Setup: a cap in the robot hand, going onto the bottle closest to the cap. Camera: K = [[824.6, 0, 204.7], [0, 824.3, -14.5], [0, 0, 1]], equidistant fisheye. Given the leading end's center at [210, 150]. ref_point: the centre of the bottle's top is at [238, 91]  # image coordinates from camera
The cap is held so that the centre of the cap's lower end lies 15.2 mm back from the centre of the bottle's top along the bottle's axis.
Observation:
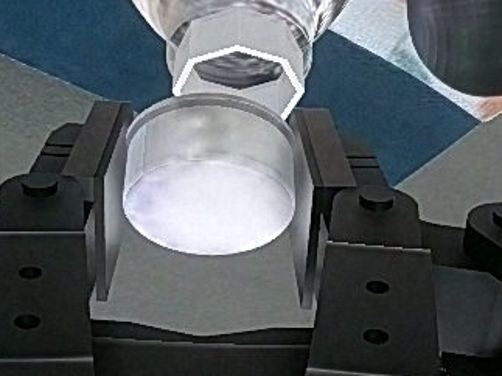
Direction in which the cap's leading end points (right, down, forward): [0.03, -0.64, 0.77]
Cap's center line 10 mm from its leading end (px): [208, 194]
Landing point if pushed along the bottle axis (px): [213, 88]
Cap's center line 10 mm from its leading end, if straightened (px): [208, 195]
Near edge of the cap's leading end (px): [211, 91]
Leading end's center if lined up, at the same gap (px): [237, 153]
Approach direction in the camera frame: [0.04, -0.66, 0.75]
